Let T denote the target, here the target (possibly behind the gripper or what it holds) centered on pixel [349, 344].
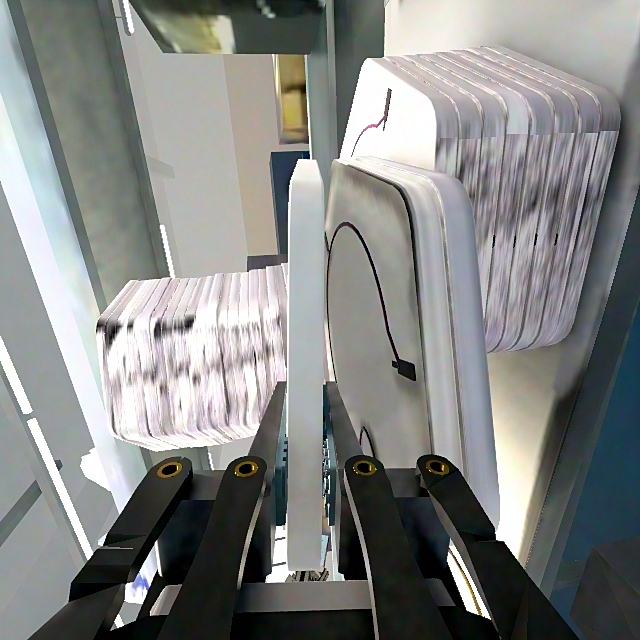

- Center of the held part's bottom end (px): (314, 349)
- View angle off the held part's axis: 89°
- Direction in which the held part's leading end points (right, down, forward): [1.00, 0.01, 0.04]
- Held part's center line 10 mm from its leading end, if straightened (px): (301, 350)
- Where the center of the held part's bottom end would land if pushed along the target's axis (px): (349, 345)
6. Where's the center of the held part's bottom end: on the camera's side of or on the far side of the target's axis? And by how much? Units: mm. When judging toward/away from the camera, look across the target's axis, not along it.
Can't tell exactly from this view: probably between 14.0 mm to the camera's side and 0.0 mm. I'd look again from closer, or from another side.
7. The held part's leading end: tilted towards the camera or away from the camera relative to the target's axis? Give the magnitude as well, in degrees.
5° towards
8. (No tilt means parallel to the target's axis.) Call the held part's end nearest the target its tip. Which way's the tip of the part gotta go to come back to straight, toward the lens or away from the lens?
Away
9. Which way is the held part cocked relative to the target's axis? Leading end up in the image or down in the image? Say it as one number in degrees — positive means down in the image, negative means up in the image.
+7
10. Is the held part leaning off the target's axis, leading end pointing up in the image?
No
